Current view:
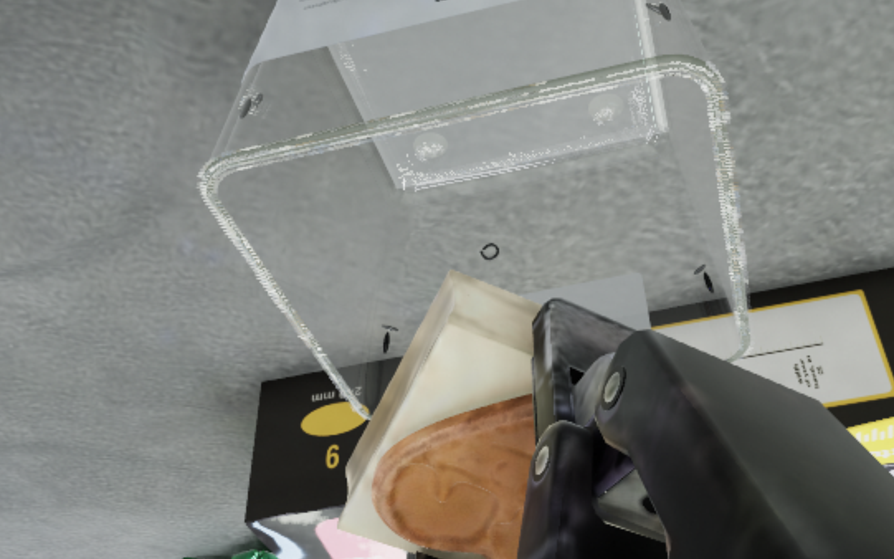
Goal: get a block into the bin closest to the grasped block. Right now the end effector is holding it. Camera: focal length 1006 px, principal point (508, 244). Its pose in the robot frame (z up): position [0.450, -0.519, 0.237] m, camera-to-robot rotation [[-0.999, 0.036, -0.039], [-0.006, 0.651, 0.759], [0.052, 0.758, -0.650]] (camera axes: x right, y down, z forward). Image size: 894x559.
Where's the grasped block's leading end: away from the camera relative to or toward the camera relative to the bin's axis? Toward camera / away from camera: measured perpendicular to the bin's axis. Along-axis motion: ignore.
Away
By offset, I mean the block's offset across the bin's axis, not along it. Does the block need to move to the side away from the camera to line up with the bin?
No
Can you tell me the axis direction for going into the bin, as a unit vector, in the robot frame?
[0.00, 0.00, -1.00]
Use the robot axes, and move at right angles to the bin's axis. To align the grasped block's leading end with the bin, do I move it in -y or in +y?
-y
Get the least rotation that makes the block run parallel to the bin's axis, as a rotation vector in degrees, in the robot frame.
[-20, -1, 0]
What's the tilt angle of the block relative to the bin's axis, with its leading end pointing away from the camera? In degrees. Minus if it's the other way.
20
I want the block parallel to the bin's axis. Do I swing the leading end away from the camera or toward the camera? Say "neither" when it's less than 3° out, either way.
Toward
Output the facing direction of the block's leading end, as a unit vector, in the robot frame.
[-0.02, 0.34, -0.94]
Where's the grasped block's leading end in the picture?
(514, 415)
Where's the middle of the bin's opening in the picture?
(507, 281)
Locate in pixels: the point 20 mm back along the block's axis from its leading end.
(519, 486)
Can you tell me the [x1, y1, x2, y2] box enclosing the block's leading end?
[345, 267, 692, 539]
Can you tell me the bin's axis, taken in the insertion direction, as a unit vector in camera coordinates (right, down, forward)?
[-0.05, -0.76, 0.65]
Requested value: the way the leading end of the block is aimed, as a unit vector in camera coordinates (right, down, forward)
[-0.04, -0.49, 0.87]
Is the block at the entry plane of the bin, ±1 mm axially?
No
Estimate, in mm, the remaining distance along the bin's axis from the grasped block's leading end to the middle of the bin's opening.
32.7 mm
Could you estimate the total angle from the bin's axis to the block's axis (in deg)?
20°
